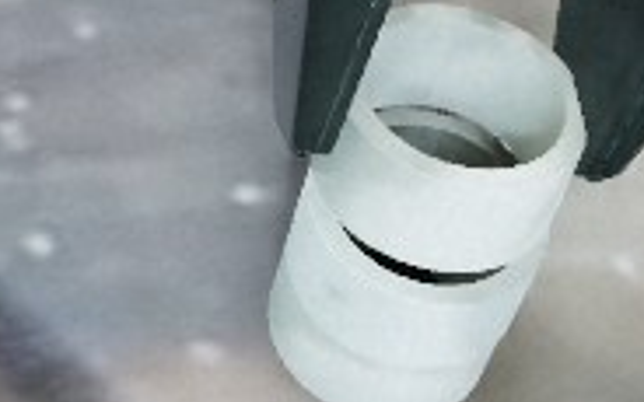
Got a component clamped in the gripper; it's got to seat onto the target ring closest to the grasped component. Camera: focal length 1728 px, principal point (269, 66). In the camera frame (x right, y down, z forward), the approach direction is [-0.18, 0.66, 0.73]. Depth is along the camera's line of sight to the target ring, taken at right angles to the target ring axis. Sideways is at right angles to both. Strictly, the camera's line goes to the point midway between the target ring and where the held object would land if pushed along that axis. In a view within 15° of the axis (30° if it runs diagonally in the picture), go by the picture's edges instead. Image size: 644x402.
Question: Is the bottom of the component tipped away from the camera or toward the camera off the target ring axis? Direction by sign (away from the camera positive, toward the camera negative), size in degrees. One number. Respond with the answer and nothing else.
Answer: -4

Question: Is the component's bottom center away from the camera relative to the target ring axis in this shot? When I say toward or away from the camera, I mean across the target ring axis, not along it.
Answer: yes

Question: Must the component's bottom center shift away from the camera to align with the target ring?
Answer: no

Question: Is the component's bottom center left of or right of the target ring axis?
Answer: left

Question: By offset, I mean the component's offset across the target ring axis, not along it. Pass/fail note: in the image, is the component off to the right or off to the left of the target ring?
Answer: Off to the left
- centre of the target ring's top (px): (429, 202)
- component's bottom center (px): (431, 176)
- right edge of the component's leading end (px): (550, 222)
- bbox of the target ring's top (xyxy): [306, 107, 550, 306]
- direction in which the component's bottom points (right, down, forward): [-0.18, 0.71, 0.68]
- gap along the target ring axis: 1.5 mm
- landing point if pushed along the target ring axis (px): (427, 187)
